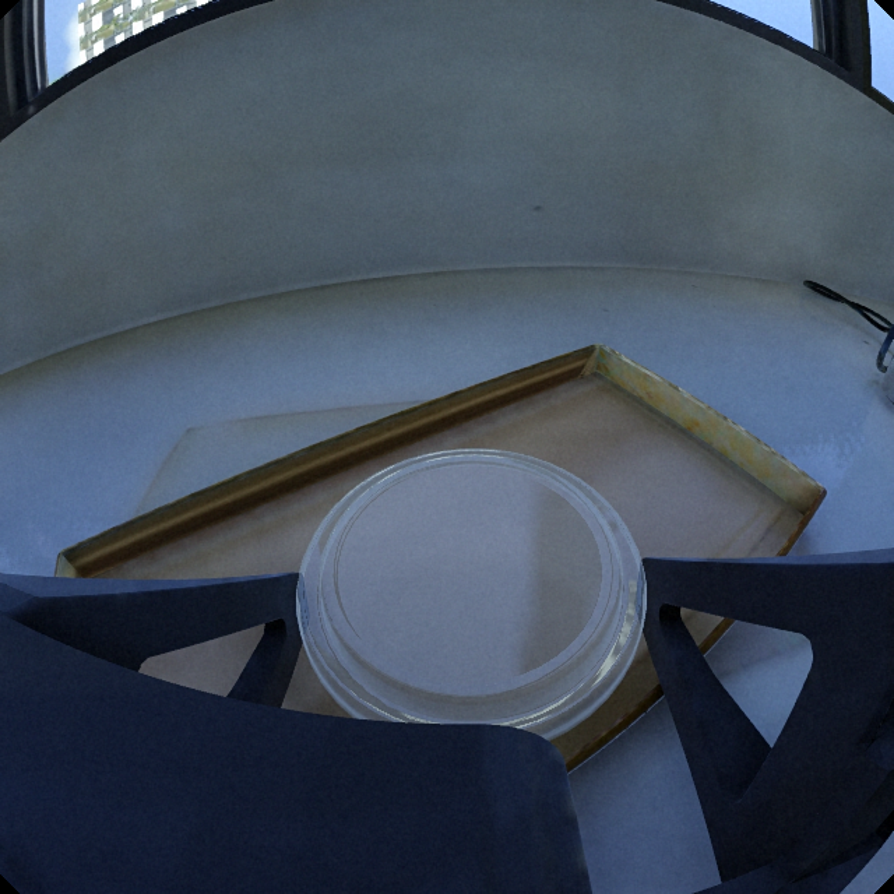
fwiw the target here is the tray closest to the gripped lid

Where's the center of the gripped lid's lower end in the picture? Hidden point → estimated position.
(471, 579)
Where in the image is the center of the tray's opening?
(436, 552)
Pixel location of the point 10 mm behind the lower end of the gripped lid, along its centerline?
(470, 556)
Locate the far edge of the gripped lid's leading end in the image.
(456, 461)
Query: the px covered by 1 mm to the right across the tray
3.5
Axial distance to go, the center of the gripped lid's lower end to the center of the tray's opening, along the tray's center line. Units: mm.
7.8 mm
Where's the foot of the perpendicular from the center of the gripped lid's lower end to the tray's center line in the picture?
(434, 535)
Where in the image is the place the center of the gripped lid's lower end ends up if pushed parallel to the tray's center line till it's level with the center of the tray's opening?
(471, 595)
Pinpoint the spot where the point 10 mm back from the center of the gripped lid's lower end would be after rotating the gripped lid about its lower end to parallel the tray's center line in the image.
(470, 556)
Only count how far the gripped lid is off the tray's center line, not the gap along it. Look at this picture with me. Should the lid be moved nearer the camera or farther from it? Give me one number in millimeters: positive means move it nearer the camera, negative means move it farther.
-15.2 mm
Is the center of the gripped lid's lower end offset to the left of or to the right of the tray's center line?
right
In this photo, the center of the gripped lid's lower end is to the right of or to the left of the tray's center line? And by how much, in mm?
right, 8.4 mm
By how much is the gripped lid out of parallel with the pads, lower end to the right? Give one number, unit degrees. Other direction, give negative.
0.6
